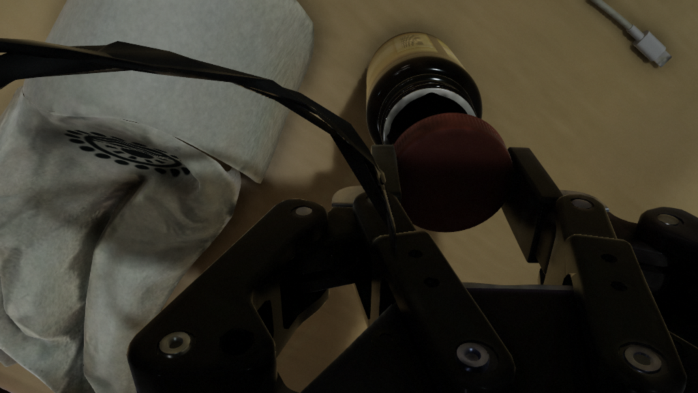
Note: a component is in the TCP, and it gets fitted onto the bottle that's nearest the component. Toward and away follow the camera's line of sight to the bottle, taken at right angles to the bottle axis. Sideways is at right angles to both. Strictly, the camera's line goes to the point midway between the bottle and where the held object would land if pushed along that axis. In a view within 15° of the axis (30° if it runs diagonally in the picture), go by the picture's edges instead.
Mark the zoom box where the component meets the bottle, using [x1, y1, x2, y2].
[330, 30, 550, 250]
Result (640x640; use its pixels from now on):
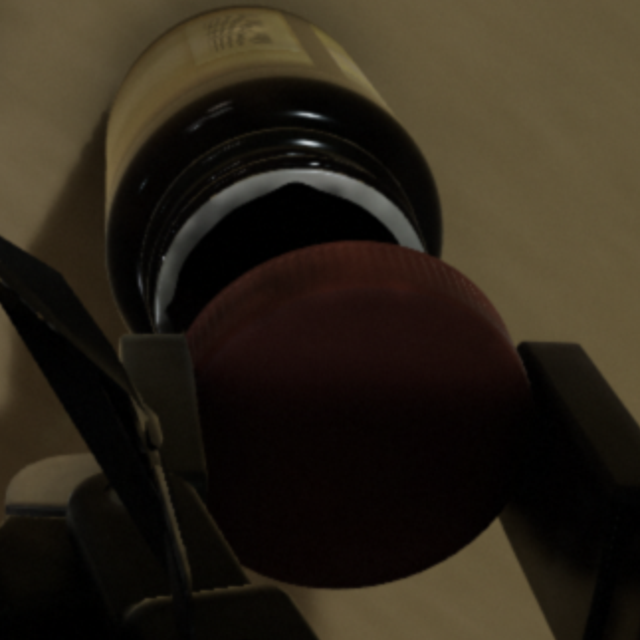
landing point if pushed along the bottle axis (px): (320, 349)
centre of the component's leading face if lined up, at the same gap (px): (307, 354)
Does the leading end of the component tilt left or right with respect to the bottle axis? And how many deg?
right, 2 deg
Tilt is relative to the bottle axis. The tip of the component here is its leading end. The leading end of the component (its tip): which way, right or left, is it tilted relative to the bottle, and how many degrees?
Right, 2°
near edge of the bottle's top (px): (248, 177)
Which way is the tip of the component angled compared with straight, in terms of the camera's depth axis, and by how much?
Toward the camera, 6°
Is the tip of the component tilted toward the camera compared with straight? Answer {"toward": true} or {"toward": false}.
{"toward": true}
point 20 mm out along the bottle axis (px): (312, 367)
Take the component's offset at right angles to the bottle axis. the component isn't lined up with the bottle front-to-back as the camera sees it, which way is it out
back, away from the camera
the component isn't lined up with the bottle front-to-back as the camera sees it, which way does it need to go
forward, toward the camera
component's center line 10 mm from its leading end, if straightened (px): (351, 436)
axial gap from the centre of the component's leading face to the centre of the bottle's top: 16.1 mm
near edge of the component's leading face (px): (287, 251)
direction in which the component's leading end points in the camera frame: [0.03, -0.56, 0.83]
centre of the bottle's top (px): (292, 306)
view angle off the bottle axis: 21 deg
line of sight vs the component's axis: 32 deg
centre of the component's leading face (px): (338, 400)
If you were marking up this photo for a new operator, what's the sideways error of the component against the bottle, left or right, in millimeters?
Right, 1.6 mm
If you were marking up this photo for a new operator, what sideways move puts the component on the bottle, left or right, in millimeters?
Left, 1.6 mm
